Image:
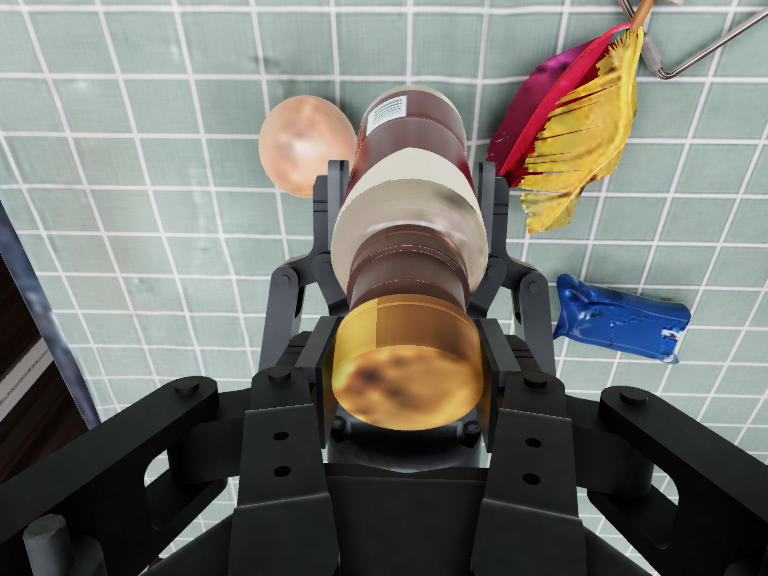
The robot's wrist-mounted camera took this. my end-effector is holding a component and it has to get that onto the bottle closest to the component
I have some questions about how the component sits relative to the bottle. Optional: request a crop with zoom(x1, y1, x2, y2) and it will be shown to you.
zoom(290, 210, 520, 440)
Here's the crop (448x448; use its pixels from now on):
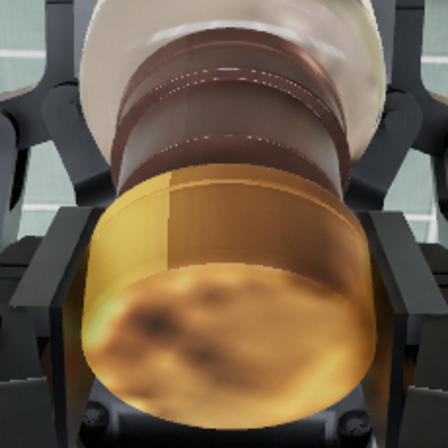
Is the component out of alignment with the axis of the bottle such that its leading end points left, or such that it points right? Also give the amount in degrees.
Right, 0.1 degrees
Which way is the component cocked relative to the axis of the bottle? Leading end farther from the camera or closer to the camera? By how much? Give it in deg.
Closer, 9.8 degrees
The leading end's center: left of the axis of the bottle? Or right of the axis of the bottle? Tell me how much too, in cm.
Right, 0.01 cm
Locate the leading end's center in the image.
(228, 260)
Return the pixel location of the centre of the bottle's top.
(228, 231)
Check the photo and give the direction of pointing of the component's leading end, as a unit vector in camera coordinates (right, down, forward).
[0.04, -0.70, 0.71]
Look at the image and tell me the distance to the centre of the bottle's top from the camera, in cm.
14.8 cm
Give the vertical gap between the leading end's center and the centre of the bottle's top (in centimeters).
0.61 cm
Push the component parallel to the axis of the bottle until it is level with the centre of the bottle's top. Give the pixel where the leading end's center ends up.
(228, 233)
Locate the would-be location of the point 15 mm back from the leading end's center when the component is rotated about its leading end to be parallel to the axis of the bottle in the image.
(228, 335)
